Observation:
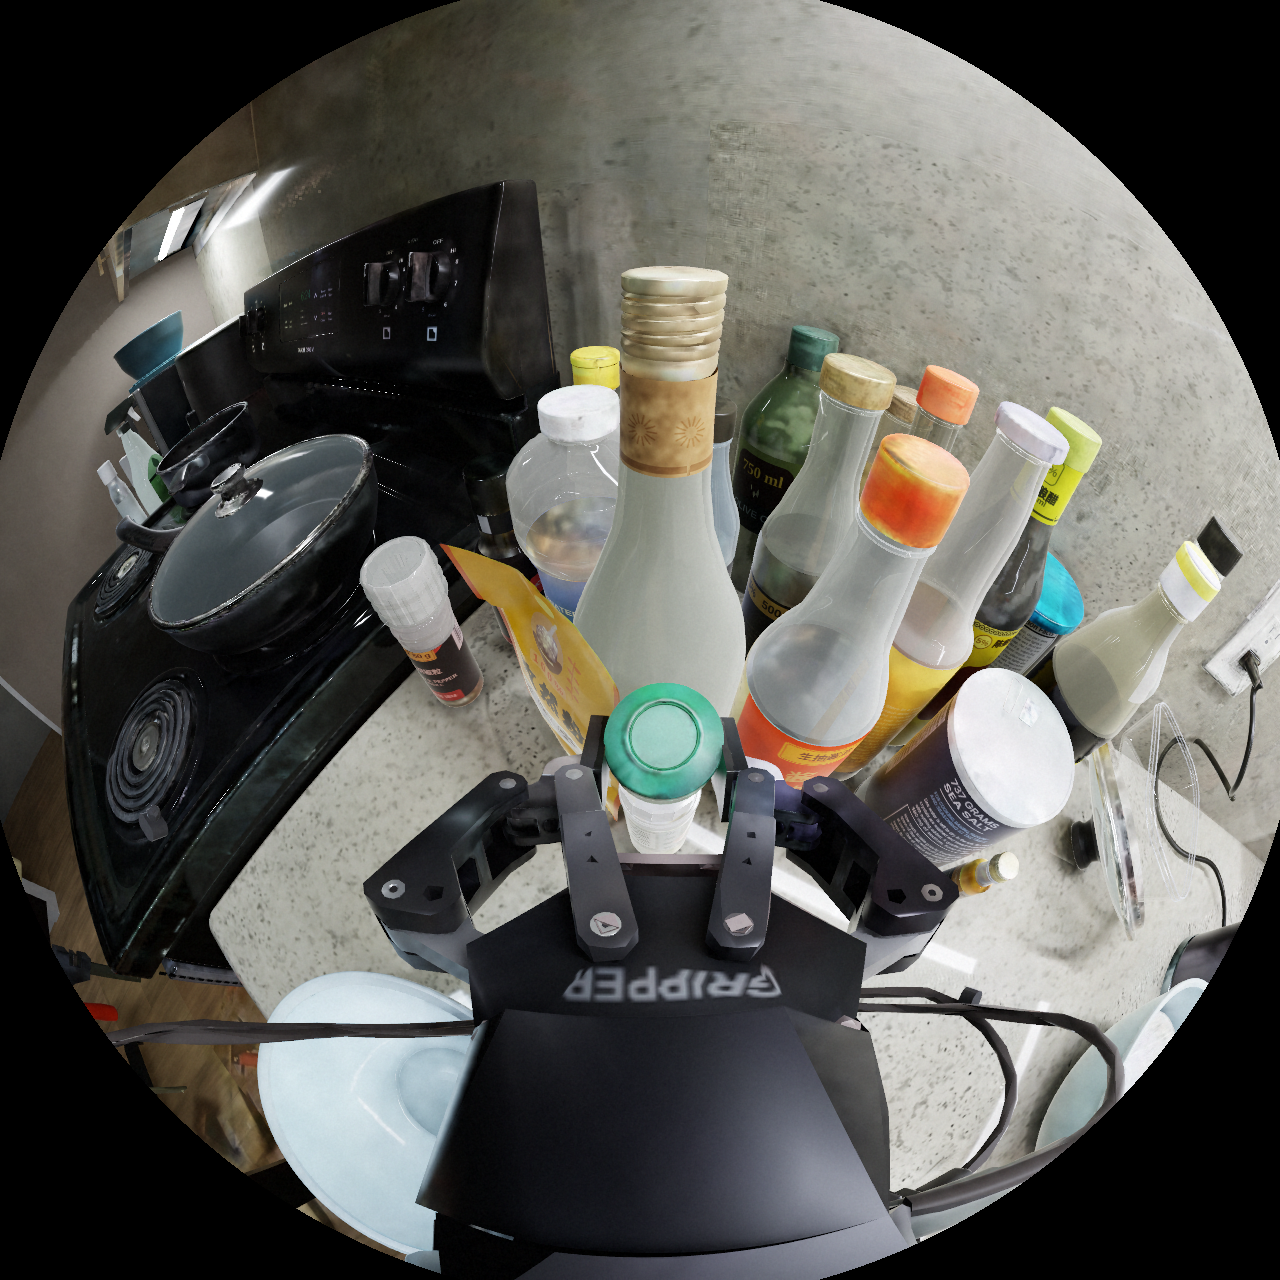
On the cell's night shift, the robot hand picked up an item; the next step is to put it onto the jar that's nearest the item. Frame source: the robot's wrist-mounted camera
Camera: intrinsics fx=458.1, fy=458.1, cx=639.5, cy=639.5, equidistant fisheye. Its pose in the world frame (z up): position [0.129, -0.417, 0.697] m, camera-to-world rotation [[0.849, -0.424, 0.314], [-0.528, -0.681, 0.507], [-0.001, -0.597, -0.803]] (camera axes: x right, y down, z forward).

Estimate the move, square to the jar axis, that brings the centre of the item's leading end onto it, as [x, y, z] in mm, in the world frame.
[0.8, 1.7, 0.0]

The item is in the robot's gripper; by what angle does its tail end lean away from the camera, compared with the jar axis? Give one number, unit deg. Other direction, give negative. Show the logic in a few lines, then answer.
If it were straight, the item would be seen about 23° from end-on
It's seen about 16° from end-on
Its tail end leans 23 - 16 = 7° towards the camera, so its lower end points away from the camera
=> -7

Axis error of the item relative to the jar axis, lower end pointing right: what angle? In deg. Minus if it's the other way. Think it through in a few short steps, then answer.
Lower end at (663, 750)
10 mm back along its center line: (665, 742)
If it were straight, that would be at (665, 739)
The difference has a component of 0.5 px right
At about 2.87 px/mm, that's 0.5 / 2.87 = 0.2 mm
Its tail end leans asin(0.2 / 10) = 1° that way, so its lower end points left
=> -1

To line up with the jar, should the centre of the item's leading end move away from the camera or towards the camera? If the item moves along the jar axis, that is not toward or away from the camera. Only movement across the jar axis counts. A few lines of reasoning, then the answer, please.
Lower end at (663, 750), jar at (660, 774)
Gap along the axis ≈ 31.6 mm
Pushed straight on, it lands at (660, 778)
Its miss has a component of 3.9 px towards the camera
Scale that way ≈ 2.16 px/mm
Offset = 3.9 / 2.16 = 1.8 mm
=> away

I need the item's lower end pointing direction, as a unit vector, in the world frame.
[0.06, 0.11, -0.99]

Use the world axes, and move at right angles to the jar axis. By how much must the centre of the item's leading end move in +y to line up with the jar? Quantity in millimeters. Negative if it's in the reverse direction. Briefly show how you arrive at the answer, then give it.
Move right ≈ -0.5 mm, along [0.78, -0.63, 0.00]
Move away from the camera ≈ 1.8 mm, along [0.63, 0.78, 0.00]
y: -0.5 × -0.63 + 1.8 × 0.78 = 1.7 mm
=> 1.7

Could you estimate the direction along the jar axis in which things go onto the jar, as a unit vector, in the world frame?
[0.00, 0.00, -1.00]
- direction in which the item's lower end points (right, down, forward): [0.00, 0.49, 0.87]
